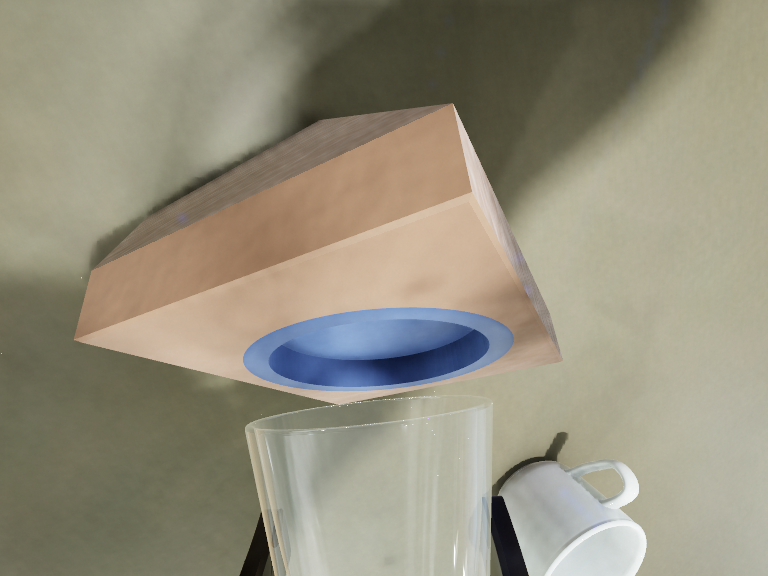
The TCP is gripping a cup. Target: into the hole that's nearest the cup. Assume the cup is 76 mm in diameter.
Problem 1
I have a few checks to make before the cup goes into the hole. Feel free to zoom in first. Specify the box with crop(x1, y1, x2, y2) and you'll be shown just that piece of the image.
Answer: crop(80, 106, 550, 576)
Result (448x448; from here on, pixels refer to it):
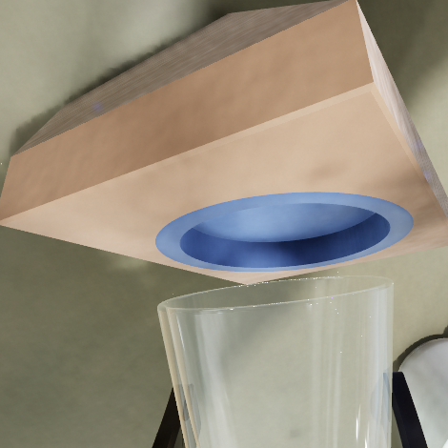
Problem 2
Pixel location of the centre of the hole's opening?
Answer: (286, 242)
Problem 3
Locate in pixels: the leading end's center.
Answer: (276, 289)
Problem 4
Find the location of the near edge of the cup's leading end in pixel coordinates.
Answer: (276, 303)
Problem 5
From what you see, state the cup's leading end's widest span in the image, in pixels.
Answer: 238 px
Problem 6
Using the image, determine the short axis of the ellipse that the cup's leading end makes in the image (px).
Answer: 23 px
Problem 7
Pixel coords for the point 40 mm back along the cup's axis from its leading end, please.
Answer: (288, 419)
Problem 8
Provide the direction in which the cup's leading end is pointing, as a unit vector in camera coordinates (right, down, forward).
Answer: [-0.10, -0.98, 0.19]
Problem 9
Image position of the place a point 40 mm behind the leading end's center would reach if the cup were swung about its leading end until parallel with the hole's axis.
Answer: (286, 429)
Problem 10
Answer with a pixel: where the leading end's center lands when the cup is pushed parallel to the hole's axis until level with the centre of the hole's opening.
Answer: (273, 236)
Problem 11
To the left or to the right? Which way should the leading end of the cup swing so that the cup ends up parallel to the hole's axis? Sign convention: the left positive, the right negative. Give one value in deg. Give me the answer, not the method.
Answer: -1
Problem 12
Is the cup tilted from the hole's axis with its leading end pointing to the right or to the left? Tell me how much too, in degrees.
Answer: Left, 1°
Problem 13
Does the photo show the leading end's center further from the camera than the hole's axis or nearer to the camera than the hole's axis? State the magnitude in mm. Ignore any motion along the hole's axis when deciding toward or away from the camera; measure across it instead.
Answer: Nearer, 9 mm
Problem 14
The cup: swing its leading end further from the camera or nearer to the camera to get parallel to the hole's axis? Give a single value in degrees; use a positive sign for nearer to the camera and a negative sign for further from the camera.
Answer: -15
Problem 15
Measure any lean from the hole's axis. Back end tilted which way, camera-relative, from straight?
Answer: Away from the camera.
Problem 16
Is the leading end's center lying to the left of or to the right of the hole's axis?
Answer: Left
